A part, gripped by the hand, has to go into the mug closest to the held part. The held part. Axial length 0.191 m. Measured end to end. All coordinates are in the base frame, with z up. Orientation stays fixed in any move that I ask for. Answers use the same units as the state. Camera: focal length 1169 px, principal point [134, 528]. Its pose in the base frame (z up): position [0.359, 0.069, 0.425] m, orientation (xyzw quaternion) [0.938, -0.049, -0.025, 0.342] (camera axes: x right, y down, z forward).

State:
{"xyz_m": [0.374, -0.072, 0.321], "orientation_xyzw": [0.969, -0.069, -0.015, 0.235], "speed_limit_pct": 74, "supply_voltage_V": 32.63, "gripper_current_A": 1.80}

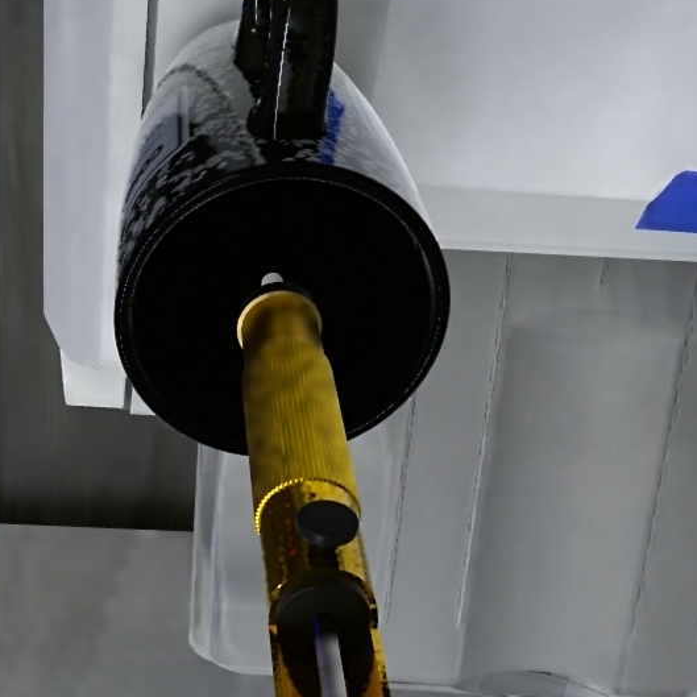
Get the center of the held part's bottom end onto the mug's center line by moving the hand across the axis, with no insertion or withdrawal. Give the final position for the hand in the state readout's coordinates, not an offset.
[0.376, -0.086, 0.321]
